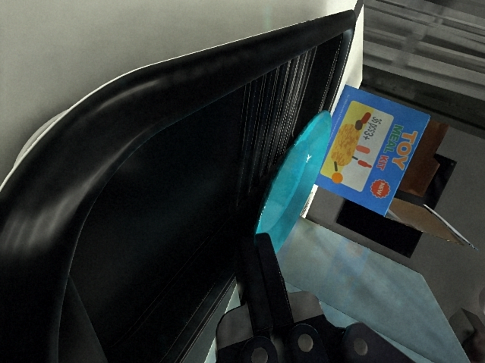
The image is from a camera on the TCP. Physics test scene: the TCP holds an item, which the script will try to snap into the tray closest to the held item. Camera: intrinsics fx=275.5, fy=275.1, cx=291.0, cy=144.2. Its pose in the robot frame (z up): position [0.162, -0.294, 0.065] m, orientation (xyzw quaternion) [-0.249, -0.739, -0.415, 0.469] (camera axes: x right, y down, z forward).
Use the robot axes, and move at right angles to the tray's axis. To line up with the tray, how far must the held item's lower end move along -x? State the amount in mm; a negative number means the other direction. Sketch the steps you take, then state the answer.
Move toward the bottom of the picture ≈ -10.2 mm, along [0.92, 0.40, 0.00]
Move to the far side ≈ -6.6 mm, along [-0.40, 0.92, 0.00]
x: -10.2 × 0.92 + -6.6 × -0.4 = -6.7 mm
Final answer: 6.7
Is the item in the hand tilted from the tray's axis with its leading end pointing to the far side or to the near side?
Far side
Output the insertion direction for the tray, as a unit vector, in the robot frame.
[0.00, 0.00, -1.00]
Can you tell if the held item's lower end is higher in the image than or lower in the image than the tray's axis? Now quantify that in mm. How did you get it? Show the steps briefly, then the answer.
Leading end at (283,184), tray at (280,163)
Gap along the axis ≈ 5.7 mm
Pushed straight in, it lands at (275,180)
Its miss has a component of 17.3 px toward the bottom of the picture
Scale that way ≈ 1.7 px/mm
Offset = 17.3 / 1.7 = 10.2 mm
Final answer: Lower, 10.2 mm
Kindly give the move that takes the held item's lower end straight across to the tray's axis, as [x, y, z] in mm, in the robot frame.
[-6.7, -10.1, 0.0]
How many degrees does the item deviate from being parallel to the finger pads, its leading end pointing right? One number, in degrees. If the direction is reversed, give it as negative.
-44
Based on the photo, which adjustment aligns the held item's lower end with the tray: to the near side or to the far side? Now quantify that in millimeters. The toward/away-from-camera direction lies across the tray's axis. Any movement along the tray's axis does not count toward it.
Can't tell exactly from this view: probably between 8.0 mm to the near side and 3.0 mm to the far side. A closer look or another angle would help.
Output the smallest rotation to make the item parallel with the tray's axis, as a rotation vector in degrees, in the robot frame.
[-3, -2, 0]
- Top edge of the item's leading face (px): (306,135)
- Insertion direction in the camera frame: [-0.90, -0.38, 0.22]
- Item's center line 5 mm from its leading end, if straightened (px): (291,187)
